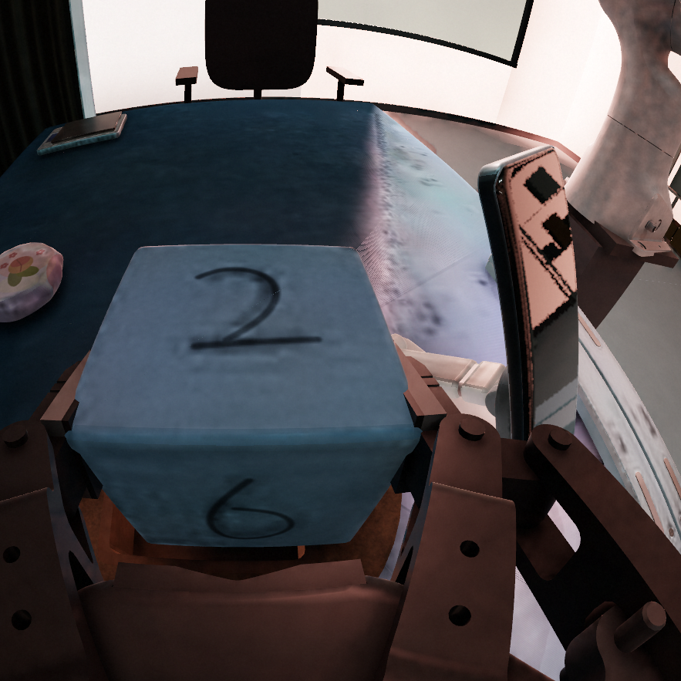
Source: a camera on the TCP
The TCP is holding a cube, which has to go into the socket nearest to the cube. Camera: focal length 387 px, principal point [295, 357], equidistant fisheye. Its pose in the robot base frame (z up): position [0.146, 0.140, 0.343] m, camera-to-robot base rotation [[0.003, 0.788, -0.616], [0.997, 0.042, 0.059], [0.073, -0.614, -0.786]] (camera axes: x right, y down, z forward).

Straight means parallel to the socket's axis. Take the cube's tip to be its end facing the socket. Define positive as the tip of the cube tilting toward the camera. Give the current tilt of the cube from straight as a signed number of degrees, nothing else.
5.7
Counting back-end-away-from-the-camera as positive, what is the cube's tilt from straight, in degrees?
5.7 degrees
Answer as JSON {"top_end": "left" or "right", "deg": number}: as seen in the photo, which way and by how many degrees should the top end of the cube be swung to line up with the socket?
{"top_end": "left", "deg": 1.8}
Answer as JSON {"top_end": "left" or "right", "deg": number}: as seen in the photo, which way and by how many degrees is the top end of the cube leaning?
{"top_end": "right", "deg": 1.8}
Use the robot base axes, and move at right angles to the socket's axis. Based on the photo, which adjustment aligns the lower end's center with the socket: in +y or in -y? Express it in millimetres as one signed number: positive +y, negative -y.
-16.0
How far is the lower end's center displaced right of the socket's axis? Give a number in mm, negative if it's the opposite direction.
+16.0
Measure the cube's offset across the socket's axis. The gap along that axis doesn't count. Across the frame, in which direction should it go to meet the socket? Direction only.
left
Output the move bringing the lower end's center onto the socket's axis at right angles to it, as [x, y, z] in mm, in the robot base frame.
[2.4, -16.0, 0.0]
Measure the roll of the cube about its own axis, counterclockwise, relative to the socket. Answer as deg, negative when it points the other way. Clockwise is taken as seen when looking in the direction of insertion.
+0.3
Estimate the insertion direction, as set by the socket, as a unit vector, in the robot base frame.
[0.00, 0.00, -1.00]
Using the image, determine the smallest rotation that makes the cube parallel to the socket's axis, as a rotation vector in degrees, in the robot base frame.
[0, 6, 0]
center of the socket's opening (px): [205, 466]
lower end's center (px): [246, 454]
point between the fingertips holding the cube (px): [243, 371]
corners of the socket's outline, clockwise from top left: [132, 386], [293, 386], [305, 559], [107, 553]
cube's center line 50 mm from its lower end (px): [241, 362]
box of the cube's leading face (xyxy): [144, 380, 352, 545]
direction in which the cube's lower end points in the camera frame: [-0.07, 0.69, 0.72]
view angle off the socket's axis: 23.2°
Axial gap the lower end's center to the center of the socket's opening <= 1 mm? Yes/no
no
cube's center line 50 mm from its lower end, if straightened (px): [239, 377]
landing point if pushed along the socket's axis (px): [247, 463]
